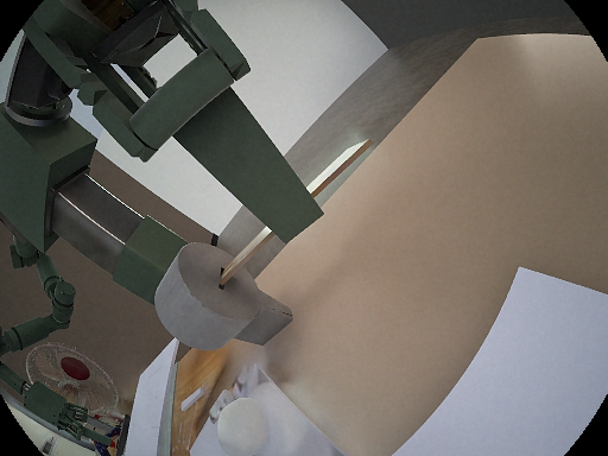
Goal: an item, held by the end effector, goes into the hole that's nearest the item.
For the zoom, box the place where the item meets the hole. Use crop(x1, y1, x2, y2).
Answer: crop(170, 190, 290, 310)
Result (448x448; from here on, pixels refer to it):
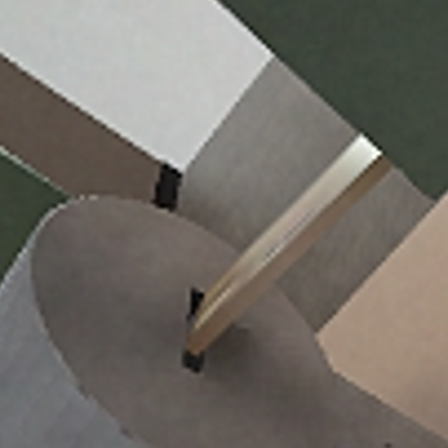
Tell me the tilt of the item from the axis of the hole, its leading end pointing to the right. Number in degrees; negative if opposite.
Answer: -5
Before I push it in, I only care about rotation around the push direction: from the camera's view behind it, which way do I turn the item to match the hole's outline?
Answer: Counterclockwise
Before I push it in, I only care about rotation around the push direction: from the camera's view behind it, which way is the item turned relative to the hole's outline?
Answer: Clockwise
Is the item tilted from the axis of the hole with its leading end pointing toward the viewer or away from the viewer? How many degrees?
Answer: toward, 4 degrees
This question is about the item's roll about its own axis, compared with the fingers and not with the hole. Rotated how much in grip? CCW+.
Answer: -26°
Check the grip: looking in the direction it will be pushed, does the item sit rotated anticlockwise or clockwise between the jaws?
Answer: It sits rotated clockwise between the jaws.
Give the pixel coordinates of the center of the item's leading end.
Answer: (198, 325)
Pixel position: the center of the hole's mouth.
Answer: (196, 329)
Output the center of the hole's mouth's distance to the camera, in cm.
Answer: 14.5 cm
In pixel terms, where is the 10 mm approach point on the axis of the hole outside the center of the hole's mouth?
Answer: (229, 288)
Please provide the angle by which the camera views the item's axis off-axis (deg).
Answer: 60 degrees
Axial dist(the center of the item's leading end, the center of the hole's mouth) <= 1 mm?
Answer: yes
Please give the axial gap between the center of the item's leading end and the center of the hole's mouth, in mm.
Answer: 1 mm
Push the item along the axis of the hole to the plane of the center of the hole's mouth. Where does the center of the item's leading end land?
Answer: (196, 328)
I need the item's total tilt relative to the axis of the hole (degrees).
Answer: 6 degrees
